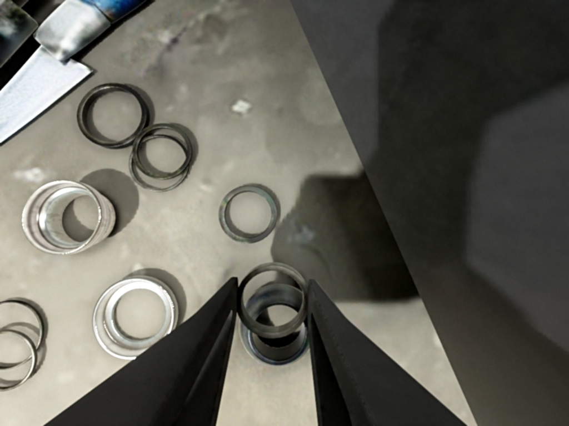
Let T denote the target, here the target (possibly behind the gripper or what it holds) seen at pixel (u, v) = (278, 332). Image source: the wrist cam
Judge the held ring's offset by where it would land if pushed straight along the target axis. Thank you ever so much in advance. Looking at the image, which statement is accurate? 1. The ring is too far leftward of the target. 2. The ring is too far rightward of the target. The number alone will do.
1

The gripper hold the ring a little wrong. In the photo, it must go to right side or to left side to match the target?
Right side

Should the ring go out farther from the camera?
Yes

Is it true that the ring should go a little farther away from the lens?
Yes

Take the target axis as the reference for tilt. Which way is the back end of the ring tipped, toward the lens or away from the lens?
Away from the lens

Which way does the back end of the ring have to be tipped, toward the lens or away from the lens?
Toward the lens
